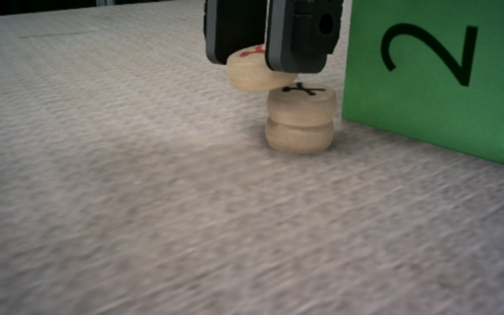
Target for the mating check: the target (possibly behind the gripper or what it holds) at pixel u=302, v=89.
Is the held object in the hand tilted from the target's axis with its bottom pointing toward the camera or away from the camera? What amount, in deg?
2.5 degrees away
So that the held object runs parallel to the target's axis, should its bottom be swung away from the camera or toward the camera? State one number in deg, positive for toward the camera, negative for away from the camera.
2.5
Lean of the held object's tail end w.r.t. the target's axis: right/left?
Left
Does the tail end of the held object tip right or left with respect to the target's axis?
Left
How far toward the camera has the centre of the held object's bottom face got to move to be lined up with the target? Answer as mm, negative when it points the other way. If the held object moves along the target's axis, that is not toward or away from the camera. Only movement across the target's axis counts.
-3
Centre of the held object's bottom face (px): [265, 81]
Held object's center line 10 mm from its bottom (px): [260, 52]
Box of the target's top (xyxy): [268, 80, 335, 99]
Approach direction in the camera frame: [0.01, 0.91, 0.41]
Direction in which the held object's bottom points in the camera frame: [0.16, 0.89, 0.43]
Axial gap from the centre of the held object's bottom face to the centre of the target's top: 4 mm
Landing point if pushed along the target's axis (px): [265, 91]
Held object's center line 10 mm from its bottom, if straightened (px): [265, 51]
